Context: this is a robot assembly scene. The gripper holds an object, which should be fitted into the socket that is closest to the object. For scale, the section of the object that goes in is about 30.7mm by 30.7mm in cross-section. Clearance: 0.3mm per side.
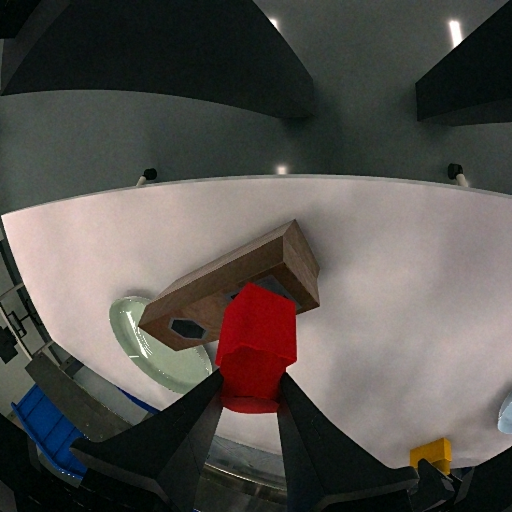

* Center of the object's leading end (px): (259, 306)
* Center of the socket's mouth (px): (263, 302)
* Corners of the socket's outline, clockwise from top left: (229, 296), (270, 279), (296, 307), (257, 320)
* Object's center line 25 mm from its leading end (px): (255, 344)
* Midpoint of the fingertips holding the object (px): (257, 375)
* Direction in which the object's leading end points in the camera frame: [0.07, -0.65, 0.76]
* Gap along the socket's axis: 13.8 mm
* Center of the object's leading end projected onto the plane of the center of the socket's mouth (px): (260, 289)
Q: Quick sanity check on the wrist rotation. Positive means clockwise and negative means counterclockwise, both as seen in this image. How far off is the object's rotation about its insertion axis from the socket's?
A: -23.9°
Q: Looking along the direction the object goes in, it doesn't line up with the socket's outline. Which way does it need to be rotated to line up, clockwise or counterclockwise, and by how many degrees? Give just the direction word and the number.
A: clockwise 23.9
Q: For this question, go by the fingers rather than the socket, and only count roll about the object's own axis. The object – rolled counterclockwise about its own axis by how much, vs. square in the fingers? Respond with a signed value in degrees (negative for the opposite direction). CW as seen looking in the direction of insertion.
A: -28.7
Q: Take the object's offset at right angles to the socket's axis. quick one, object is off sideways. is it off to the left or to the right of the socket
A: to the left
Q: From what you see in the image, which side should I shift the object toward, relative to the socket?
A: The right
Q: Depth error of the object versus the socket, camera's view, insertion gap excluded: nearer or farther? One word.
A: nearer
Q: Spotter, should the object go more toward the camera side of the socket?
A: No
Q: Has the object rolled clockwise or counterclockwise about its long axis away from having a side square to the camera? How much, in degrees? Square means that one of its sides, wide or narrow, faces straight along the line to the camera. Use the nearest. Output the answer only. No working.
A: 28.0° clockwise
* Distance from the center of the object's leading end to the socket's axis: 13.0 mm
